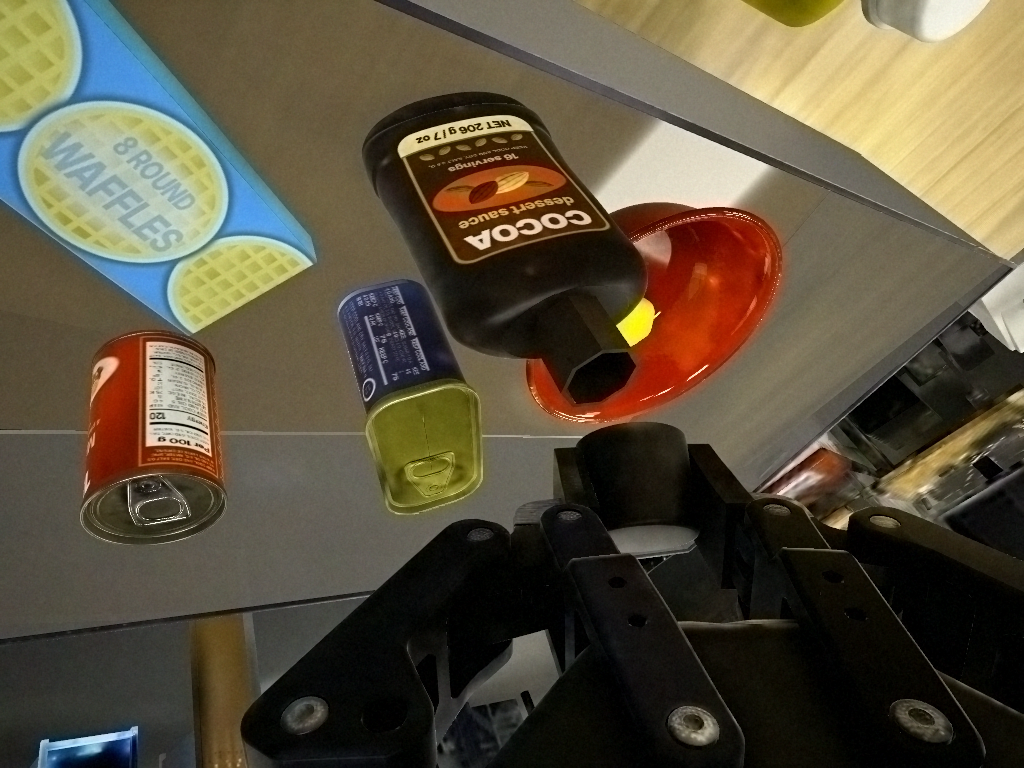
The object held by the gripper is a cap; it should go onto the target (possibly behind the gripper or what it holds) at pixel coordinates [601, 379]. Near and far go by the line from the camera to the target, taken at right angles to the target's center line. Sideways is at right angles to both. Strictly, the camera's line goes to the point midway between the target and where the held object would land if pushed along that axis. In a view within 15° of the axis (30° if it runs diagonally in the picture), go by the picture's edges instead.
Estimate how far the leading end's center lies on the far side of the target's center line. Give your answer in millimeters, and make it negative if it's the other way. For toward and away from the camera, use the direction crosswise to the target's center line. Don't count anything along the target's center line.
4.9
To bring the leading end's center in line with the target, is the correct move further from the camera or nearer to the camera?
nearer
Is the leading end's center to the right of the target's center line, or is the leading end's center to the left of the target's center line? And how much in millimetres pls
left, 2.7 mm
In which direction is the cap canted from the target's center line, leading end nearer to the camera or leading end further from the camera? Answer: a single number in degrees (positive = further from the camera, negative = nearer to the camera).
-2
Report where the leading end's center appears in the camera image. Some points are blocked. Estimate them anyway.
(629, 444)
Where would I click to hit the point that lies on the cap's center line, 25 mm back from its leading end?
(640, 534)
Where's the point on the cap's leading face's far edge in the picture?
(641, 462)
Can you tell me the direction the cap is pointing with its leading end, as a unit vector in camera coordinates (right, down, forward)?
[-0.02, -0.88, 0.48]
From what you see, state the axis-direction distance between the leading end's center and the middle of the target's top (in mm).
19.8 mm
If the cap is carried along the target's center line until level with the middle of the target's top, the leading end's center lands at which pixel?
(597, 391)
